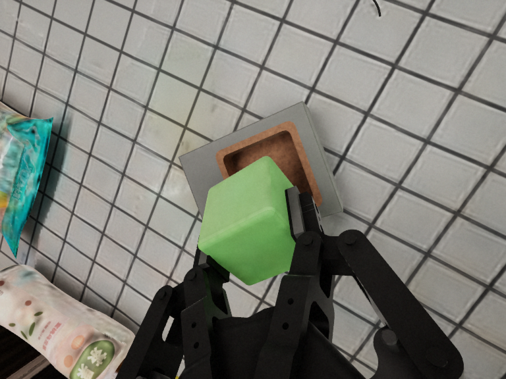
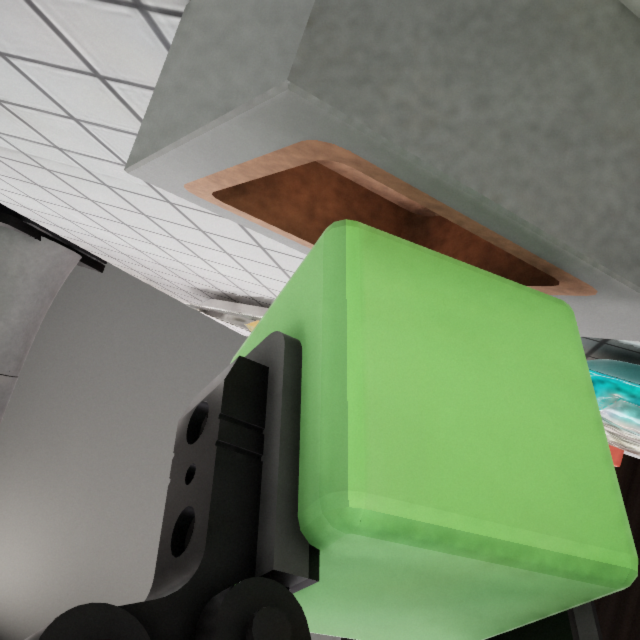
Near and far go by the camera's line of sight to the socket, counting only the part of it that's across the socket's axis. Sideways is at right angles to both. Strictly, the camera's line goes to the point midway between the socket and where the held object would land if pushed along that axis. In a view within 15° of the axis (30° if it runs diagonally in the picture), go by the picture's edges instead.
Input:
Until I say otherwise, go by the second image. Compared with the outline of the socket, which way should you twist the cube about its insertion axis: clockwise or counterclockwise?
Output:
Twist it clockwise.
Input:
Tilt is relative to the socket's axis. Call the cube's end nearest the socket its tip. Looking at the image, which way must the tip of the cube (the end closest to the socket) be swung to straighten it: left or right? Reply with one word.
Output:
right
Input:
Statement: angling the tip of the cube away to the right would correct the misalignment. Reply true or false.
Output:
true
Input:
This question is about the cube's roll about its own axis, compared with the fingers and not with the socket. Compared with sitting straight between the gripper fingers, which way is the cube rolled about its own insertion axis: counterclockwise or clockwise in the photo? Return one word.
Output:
counterclockwise
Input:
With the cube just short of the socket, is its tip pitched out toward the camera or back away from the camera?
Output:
Back away from the camera
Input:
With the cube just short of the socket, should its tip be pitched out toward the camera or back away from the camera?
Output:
Out toward the camera
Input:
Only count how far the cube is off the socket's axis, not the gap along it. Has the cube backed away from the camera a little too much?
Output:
No
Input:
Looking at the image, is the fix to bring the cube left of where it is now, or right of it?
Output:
The fix is to bring it left.
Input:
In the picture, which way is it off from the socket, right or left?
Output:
right
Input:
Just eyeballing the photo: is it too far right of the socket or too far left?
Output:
It's too far right.
